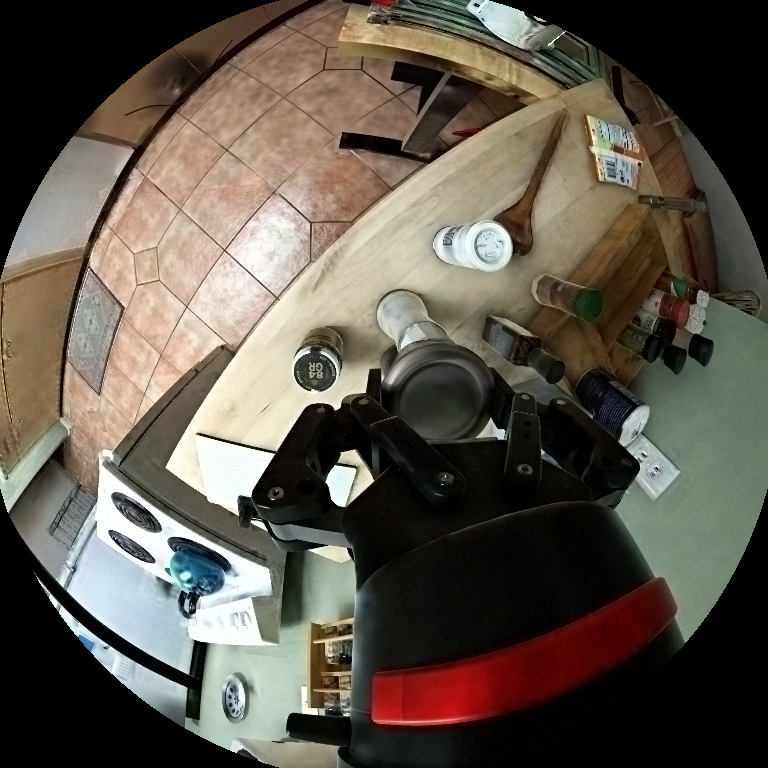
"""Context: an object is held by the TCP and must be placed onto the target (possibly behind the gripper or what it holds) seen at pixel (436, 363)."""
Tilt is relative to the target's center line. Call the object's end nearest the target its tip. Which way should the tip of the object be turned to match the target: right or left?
Left
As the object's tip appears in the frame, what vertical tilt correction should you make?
Tip tilted up
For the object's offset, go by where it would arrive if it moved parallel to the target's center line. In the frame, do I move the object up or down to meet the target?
up
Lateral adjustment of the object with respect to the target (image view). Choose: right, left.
Right
